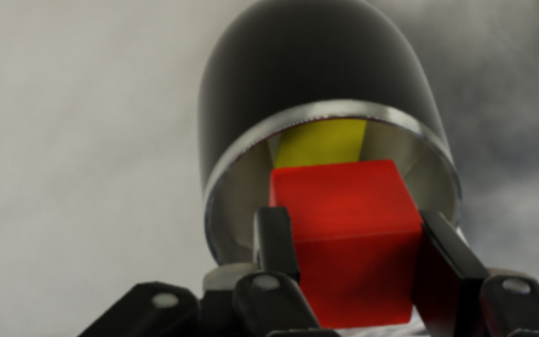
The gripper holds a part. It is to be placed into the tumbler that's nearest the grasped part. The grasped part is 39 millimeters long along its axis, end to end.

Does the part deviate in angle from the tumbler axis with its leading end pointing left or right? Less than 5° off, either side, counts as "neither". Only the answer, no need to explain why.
neither
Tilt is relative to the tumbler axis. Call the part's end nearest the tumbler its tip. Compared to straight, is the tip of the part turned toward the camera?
No
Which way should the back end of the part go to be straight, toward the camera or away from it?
Away from the camera, by 3°.
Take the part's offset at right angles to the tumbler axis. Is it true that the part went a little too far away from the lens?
No
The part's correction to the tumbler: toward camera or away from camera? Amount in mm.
Away from camera, 12 mm.
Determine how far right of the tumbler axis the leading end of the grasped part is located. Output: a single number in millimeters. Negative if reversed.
0
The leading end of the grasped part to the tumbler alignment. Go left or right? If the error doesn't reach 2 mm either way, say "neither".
neither
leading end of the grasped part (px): (327,203)
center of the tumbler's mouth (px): (332,222)
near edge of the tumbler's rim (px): (311,120)
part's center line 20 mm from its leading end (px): (337,247)
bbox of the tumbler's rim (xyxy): [209, 117, 457, 307]
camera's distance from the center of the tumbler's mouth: 21.1 cm
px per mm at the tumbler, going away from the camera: 2.5
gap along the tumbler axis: 5 mm
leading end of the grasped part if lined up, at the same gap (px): (334,232)
